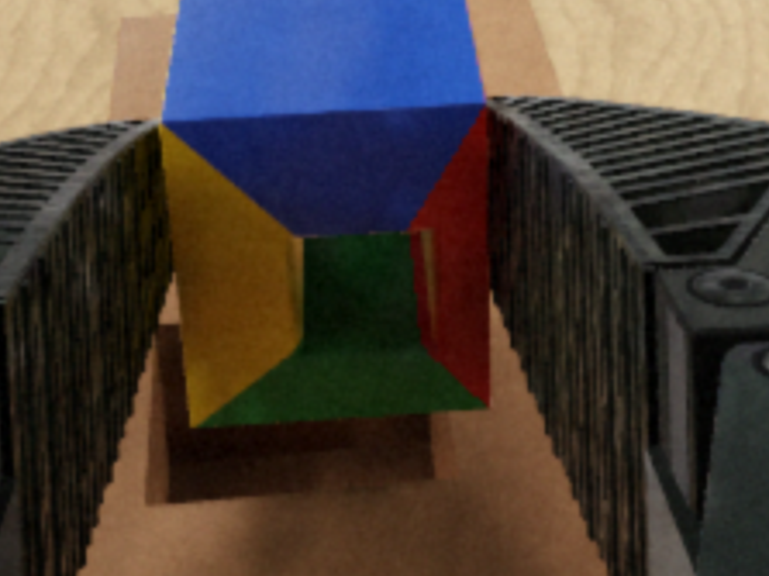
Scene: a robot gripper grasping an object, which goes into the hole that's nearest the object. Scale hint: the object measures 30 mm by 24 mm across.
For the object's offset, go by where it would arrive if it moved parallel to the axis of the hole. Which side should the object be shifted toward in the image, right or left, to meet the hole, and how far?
Left, 4.8 mm

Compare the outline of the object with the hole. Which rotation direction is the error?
Clockwise

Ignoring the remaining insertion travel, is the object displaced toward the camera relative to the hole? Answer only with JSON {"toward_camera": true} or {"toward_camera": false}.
{"toward_camera": true}

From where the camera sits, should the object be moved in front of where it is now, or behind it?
behind
